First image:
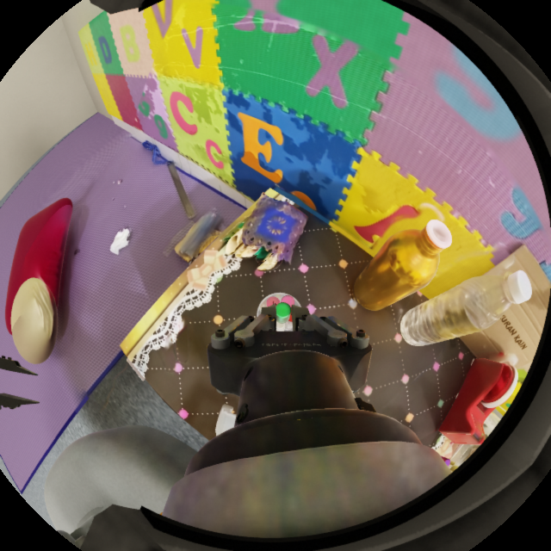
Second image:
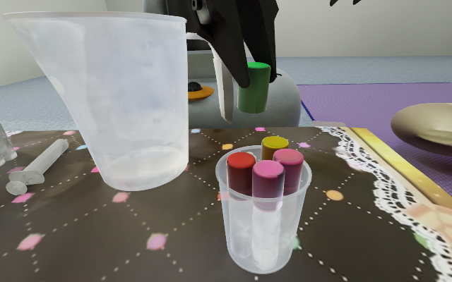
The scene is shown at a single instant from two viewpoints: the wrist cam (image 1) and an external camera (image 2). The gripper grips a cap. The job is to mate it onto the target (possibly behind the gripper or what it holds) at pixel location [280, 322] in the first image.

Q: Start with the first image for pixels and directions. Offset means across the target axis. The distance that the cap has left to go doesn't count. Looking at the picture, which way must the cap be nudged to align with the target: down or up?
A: Down
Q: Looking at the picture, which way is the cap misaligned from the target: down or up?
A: Up
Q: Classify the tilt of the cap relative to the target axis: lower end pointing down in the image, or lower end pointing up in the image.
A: Down
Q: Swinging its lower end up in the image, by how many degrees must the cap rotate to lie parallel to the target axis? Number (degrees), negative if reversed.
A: 4
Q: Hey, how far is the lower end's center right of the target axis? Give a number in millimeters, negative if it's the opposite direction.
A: 0.3
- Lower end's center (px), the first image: [282, 316]
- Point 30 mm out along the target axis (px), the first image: [281, 317]
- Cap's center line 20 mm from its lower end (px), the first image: [282, 310]
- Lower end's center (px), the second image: [251, 107]
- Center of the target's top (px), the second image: [249, 152]
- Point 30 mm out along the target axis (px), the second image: [249, 107]
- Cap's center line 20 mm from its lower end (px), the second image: [254, 71]
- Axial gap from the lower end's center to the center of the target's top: 30.6 mm
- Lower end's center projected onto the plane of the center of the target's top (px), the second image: [250, 154]
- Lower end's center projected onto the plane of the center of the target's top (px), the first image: [280, 321]
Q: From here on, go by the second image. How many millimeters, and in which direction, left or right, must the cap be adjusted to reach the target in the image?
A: 1.0 mm, left
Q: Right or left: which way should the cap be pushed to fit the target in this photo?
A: It should be pushed to the left.
